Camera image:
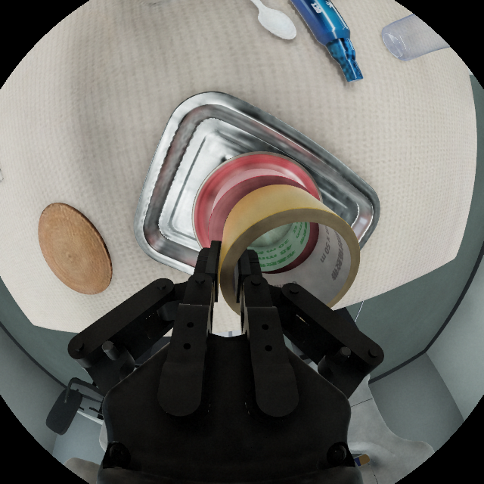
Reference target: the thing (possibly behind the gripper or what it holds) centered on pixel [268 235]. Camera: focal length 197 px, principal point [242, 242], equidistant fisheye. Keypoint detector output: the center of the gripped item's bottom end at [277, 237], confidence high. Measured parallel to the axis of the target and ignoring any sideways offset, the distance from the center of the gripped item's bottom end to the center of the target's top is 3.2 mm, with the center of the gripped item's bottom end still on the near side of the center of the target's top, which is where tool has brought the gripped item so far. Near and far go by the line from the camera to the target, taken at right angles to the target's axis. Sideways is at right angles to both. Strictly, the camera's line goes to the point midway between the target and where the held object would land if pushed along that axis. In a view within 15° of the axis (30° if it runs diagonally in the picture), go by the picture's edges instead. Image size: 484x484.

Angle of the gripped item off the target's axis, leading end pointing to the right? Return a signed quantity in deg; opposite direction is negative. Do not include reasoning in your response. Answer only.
1
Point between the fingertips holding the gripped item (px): [228, 258]
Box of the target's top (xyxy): [208, 174, 322, 282]
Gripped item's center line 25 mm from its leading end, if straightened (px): [284, 252]
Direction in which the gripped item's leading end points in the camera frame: [-0.04, -0.47, 0.88]
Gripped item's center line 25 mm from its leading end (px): [284, 253]
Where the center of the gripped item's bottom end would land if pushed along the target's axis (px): [276, 236]
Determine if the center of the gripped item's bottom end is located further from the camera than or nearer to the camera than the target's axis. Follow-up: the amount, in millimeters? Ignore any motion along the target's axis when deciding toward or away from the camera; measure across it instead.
4.5 mm further
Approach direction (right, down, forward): [-0.06, -0.46, 0.89]
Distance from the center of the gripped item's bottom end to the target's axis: 7.6 mm
